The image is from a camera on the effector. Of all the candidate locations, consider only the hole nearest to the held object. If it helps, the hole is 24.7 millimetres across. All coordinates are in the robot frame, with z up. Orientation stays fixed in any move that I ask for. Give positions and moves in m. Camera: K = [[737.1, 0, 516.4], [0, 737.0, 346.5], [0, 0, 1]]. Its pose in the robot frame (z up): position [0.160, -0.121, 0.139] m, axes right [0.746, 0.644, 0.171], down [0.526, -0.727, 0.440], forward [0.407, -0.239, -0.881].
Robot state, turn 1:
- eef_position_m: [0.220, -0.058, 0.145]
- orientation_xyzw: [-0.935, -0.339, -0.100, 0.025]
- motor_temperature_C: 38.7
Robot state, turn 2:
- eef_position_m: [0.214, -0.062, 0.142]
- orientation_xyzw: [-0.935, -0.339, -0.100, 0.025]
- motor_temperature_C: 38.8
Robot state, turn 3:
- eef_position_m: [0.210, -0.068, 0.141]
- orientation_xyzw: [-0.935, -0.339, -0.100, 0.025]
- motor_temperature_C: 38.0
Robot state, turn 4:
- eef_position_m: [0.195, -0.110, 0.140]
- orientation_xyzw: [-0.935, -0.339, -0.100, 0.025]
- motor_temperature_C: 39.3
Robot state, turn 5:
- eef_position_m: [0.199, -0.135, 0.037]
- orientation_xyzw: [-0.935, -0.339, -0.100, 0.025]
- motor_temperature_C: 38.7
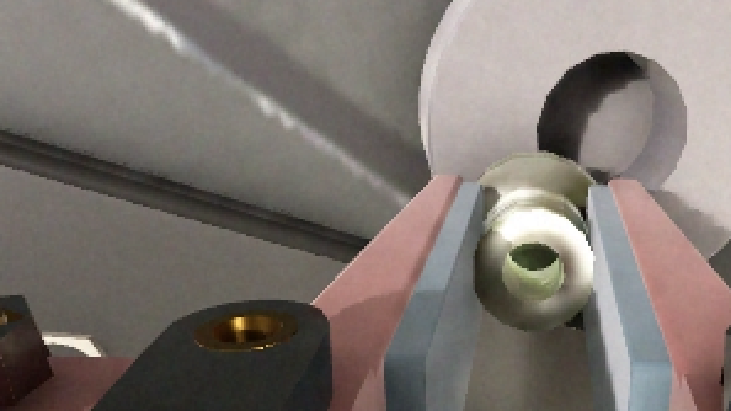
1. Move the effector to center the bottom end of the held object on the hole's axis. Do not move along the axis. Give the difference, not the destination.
[0.001, 0.019, 0.000]
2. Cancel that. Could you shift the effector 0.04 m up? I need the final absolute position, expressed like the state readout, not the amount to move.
[0.199, -0.135, 0.077]
